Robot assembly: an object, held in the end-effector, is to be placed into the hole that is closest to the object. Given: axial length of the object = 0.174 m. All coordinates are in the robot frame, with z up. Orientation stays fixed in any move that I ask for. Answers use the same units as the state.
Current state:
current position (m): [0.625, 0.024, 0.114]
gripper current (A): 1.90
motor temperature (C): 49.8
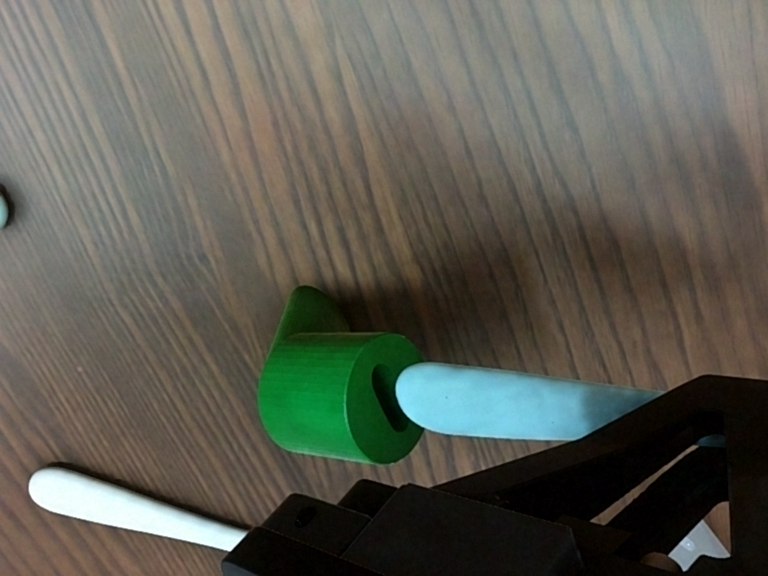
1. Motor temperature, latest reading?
49.8 C

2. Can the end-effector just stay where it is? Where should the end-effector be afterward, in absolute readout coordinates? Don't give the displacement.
[0.625, 0.024, 0.114]
